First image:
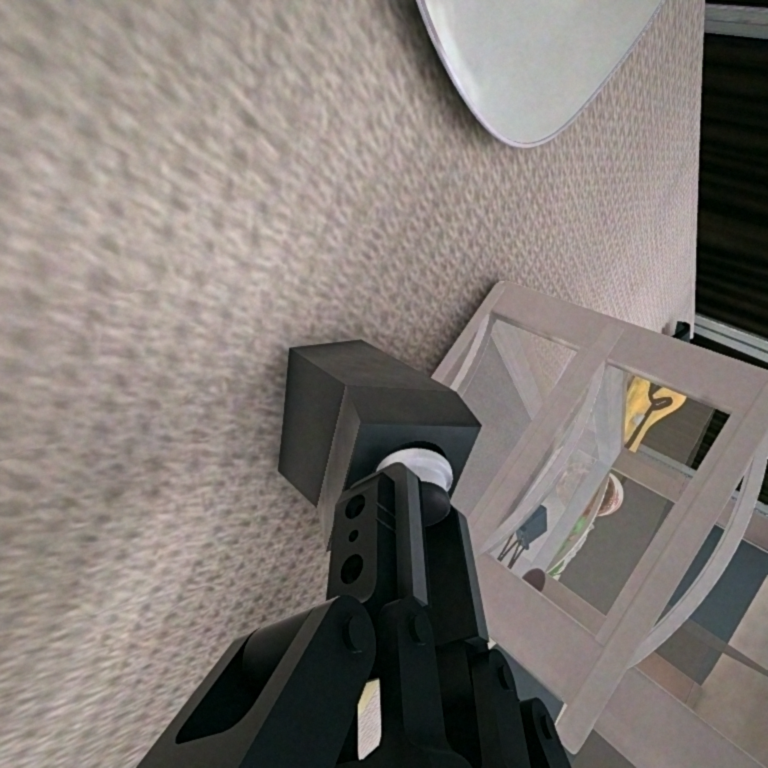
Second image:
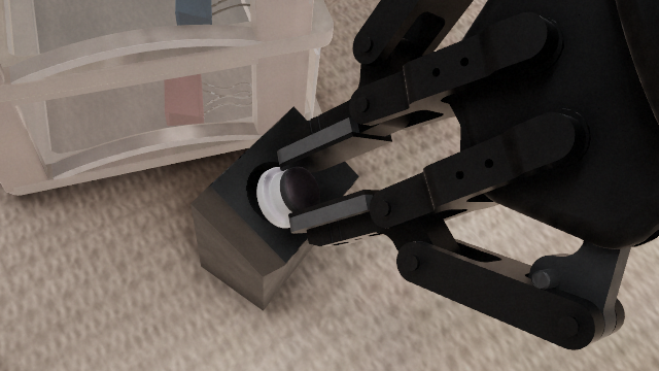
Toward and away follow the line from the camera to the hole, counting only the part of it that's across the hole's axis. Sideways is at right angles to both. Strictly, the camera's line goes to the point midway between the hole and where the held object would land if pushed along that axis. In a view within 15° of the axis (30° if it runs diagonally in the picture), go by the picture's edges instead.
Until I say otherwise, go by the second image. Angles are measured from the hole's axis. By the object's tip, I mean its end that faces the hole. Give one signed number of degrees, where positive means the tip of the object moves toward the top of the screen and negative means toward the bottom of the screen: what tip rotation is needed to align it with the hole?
-11
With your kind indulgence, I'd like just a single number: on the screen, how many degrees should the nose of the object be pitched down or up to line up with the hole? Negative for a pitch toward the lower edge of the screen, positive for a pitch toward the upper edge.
-11°
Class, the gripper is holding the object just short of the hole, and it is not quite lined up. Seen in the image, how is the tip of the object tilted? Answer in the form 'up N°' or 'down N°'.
up 11°
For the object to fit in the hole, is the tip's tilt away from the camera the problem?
No
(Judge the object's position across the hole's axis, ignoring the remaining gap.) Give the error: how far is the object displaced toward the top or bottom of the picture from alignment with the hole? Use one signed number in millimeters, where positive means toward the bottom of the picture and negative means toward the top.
+2.1 mm
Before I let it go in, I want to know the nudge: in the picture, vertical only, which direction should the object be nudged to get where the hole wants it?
Up
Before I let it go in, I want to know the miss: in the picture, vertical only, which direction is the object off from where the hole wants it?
Down
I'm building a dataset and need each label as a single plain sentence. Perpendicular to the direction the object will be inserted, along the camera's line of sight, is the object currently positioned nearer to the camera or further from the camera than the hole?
It is positioned nearer to the camera.
